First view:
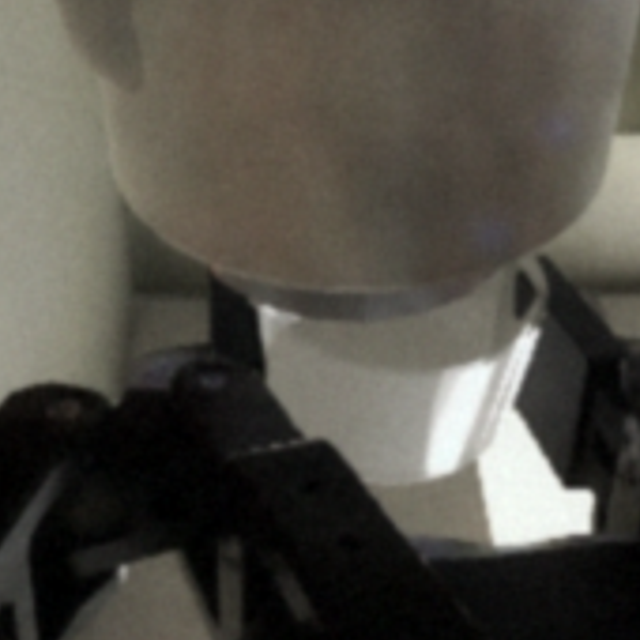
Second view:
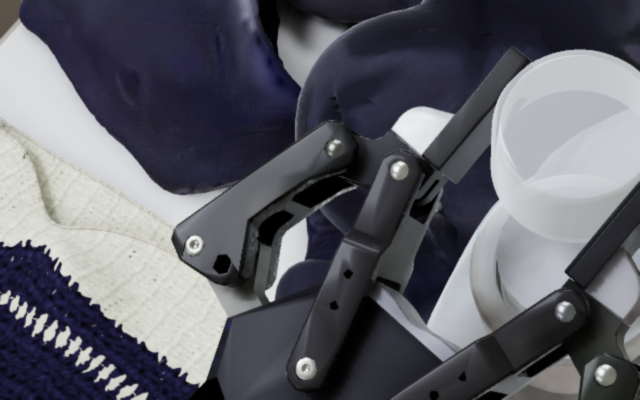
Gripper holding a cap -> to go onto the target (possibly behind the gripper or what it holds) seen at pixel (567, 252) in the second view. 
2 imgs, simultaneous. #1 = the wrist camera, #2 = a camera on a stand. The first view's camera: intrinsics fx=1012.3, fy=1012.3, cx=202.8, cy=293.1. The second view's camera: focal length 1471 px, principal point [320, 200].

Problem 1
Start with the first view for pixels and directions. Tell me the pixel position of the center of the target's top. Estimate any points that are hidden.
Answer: [349, 221]
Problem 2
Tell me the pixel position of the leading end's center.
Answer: [392, 268]
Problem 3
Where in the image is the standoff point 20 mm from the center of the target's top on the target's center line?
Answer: [345, 337]
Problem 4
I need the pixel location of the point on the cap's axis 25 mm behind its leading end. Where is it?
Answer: [375, 382]
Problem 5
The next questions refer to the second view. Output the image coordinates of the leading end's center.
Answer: [576, 163]
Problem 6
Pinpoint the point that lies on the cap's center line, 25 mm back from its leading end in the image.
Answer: [577, 126]
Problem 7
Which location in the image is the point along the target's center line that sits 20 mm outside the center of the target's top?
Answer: [564, 226]
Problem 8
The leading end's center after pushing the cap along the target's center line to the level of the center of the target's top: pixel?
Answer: [579, 192]
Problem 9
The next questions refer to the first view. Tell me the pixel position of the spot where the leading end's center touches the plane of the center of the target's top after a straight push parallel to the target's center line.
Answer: [400, 152]
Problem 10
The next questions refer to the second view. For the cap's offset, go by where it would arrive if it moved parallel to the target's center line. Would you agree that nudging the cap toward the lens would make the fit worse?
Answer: No
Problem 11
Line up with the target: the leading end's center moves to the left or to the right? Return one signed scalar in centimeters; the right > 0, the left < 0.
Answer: -0.5
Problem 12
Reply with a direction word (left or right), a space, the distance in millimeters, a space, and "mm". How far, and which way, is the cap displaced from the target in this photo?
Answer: right 5 mm
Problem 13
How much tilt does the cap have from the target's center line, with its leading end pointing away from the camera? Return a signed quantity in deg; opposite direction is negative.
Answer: 1
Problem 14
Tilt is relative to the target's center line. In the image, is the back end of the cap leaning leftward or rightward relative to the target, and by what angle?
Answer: Rightward, 4°
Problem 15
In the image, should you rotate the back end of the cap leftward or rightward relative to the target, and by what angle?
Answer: Leftward, 4°
